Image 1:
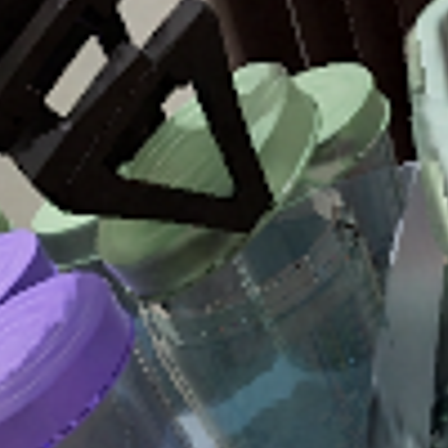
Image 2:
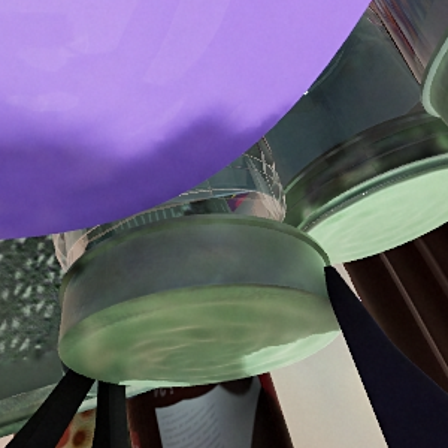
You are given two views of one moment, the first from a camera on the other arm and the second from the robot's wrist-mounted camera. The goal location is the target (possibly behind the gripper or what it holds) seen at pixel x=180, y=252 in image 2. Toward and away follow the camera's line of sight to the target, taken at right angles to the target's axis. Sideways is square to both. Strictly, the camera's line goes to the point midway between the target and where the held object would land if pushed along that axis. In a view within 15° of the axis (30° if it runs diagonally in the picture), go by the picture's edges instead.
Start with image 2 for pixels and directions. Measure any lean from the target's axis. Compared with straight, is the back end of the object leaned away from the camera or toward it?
Toward the camera

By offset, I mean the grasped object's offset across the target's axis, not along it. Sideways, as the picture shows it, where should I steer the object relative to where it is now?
Further left

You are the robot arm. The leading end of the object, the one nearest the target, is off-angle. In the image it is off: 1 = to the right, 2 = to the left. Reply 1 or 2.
1

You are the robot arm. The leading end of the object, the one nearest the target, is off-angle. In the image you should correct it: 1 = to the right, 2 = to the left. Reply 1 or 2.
2

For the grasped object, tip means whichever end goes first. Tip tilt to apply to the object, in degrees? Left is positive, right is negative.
+8°
